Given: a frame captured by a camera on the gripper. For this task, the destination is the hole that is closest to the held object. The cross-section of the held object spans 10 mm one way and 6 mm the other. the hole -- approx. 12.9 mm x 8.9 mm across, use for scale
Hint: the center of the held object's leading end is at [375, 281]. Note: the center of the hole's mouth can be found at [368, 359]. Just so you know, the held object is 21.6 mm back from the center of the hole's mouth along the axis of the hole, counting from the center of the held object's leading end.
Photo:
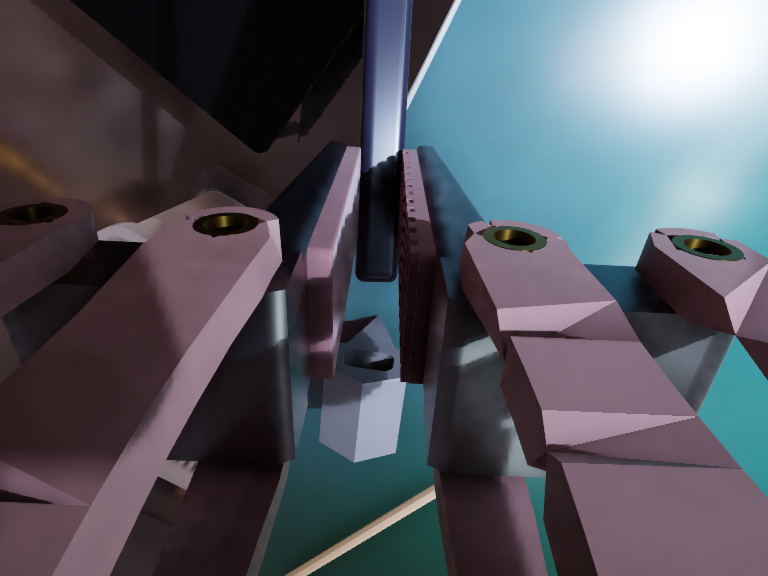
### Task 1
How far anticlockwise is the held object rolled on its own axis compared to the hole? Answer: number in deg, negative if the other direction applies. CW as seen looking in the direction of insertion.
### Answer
+14
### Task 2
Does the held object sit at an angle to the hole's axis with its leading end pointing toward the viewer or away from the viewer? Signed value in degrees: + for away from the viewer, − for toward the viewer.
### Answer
-10
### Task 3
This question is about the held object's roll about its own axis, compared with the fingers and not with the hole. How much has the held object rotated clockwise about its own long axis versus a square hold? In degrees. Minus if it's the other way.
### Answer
-10
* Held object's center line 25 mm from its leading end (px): [380, 173]
